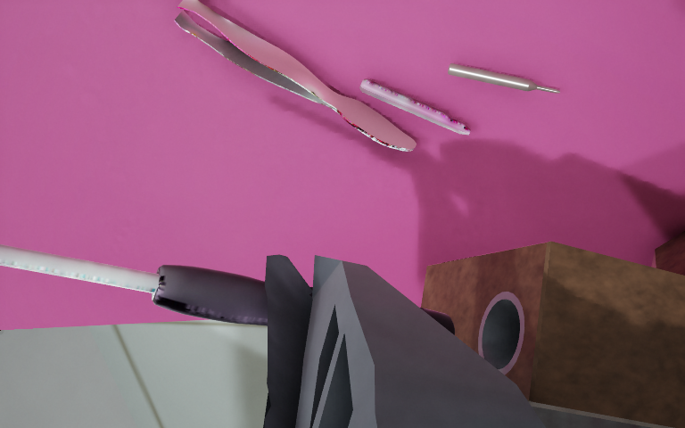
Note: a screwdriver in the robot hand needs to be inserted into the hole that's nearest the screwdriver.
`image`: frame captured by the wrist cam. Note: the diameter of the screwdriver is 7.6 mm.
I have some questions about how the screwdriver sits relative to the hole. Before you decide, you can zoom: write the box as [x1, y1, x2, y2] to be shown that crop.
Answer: [410, 248, 590, 428]
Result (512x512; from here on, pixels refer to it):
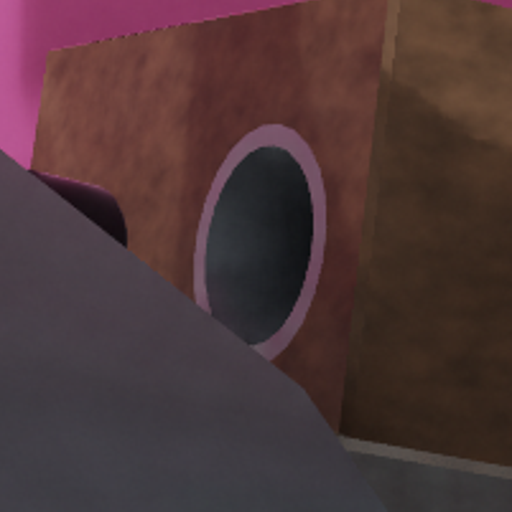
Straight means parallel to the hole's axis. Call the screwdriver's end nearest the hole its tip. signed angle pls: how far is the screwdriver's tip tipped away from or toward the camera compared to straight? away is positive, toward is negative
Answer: +7°
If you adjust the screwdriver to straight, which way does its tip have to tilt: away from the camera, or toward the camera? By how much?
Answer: Toward the camera, 7 degrees
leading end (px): (96, 249)
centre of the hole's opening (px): (257, 245)
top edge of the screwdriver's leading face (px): (107, 187)
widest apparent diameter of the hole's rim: 202 px
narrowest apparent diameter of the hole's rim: 105 px
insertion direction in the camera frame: [0.93, 0.23, 0.29]
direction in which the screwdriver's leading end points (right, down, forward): [0.89, 0.22, 0.41]
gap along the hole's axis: 10.2 mm
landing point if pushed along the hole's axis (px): (252, 280)
